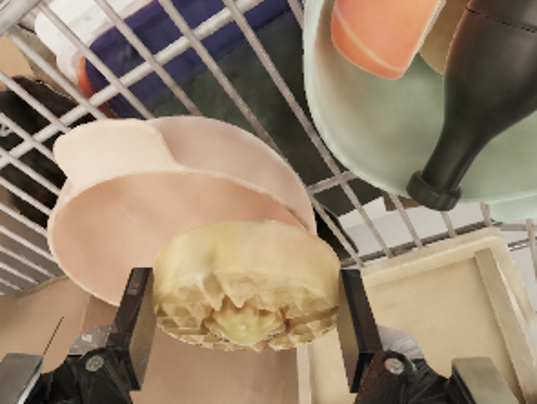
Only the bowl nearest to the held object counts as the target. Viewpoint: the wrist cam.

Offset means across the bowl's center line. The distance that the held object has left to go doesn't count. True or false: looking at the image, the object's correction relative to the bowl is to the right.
False

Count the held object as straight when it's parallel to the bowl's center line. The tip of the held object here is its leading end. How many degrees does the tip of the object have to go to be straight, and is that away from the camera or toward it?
2°, away from the camera

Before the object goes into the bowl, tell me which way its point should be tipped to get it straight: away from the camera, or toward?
Away

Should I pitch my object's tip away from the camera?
Yes.

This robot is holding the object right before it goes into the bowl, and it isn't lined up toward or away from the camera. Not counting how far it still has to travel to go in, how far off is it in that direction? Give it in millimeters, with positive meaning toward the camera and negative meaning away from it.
+18 mm
